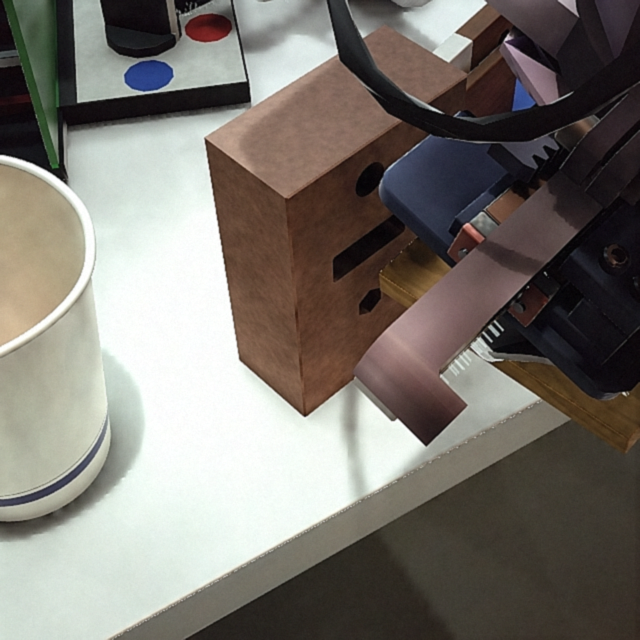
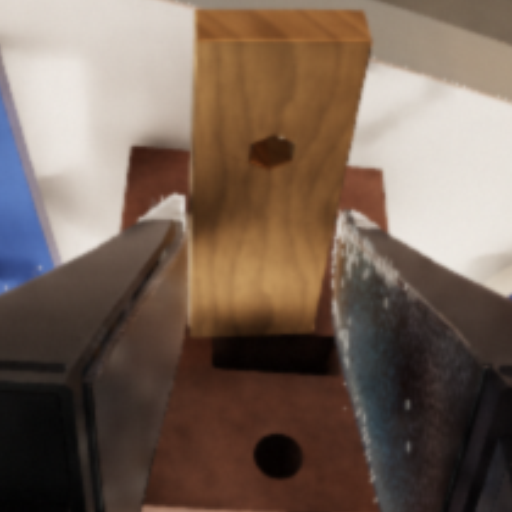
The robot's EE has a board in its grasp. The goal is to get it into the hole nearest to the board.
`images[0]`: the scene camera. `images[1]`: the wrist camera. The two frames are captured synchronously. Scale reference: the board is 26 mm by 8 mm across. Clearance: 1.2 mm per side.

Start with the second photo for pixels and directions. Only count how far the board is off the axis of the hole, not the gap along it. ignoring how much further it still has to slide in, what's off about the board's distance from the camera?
it's too far

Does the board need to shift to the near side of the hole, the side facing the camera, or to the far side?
near

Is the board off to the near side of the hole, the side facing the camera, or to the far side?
far

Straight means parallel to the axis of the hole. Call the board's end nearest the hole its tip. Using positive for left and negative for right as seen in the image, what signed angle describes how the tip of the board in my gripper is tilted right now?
-4°

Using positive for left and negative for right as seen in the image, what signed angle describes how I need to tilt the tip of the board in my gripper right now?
4°

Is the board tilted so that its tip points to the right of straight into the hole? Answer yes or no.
yes

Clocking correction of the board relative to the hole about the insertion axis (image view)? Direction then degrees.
CW 5 deg

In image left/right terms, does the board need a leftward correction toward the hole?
No
